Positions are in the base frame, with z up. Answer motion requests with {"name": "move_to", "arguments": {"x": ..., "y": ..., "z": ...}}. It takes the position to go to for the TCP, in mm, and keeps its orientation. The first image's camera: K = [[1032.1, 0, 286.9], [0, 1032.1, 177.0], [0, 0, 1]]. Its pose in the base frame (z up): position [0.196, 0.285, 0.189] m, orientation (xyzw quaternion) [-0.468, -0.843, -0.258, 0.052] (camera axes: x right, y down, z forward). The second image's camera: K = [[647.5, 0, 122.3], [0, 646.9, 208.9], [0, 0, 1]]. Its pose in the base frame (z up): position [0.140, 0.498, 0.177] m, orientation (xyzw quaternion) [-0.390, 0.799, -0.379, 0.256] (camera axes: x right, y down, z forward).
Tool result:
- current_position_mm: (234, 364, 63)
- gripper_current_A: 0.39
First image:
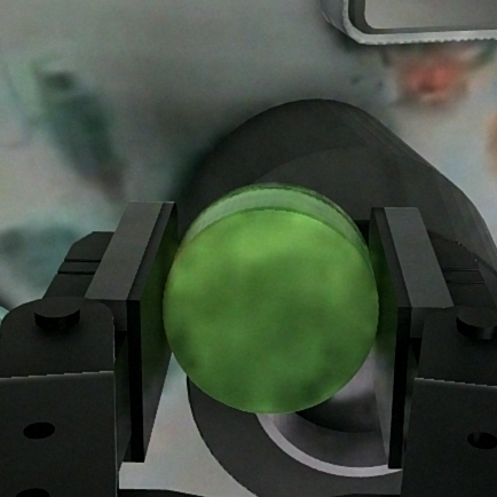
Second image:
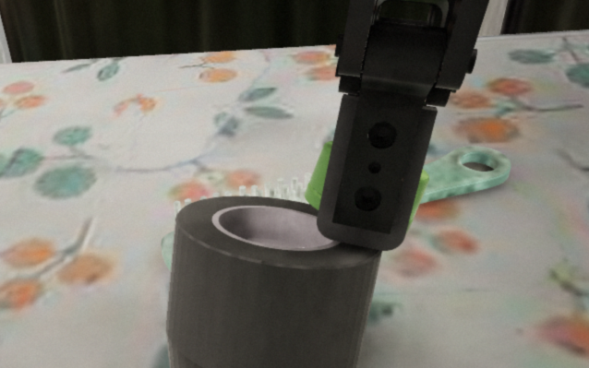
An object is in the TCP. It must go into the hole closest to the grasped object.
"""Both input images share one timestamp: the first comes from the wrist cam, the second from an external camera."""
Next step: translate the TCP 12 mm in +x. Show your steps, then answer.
Now at (234, 364, 63)
Move by (12, 0, 0)
x: 234 + 12 = 246
y: 364 + 0 = 364
z: 63 + 0 = 63
Answer: {"name": "move_to", "arguments": {"x": 246, "y": 364, "z": 63}}

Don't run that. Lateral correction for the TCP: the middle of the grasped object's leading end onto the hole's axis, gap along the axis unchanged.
{"name": "move_to", "arguments": {"x": 243, "y": 386, "z": 69}}
